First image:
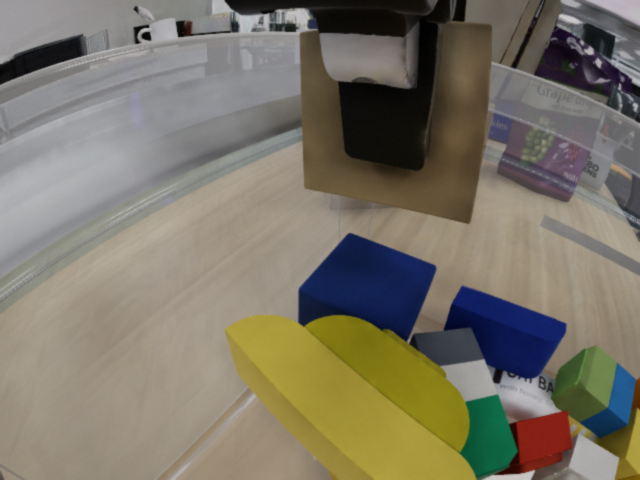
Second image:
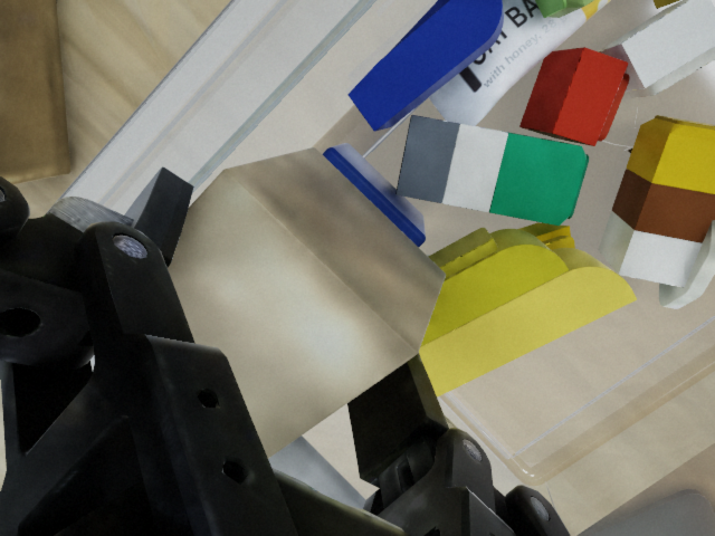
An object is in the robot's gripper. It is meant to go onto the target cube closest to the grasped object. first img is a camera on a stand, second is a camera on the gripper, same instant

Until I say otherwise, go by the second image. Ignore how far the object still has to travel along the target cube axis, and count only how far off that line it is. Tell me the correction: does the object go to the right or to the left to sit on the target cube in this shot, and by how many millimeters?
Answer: To the left, 1.2 millimeters

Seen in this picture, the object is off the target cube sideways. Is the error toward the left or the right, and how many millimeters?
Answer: Toward the right, 1.2 mm

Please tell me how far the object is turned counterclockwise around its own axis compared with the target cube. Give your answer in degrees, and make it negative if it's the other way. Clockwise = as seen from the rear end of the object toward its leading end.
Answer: -4.2

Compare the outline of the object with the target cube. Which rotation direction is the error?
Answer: Clockwise

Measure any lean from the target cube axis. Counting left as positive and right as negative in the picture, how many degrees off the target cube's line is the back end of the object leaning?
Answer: 8.9°

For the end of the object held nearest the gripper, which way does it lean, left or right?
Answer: left

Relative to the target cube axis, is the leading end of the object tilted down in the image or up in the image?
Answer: up

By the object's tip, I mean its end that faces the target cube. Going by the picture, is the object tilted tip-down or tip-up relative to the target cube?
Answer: tip-up

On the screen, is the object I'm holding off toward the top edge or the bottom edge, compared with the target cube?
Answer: top

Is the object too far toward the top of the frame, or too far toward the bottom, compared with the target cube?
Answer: Too far toward the top
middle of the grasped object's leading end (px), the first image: (401,178)
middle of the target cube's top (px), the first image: (374,275)
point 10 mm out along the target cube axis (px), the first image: (378,259)
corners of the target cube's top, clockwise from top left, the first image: (348,230), (438,264), (408,338), (296,288)
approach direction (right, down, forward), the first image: [-0.06, 0.79, 0.61]
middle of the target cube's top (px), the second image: (334,240)
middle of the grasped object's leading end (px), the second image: (314,268)
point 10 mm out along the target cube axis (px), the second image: (330,246)
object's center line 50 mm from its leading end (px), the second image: (239,344)
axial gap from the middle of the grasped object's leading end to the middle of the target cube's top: 49.3 mm
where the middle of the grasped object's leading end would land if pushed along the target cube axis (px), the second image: (337,235)
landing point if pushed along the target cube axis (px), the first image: (379,277)
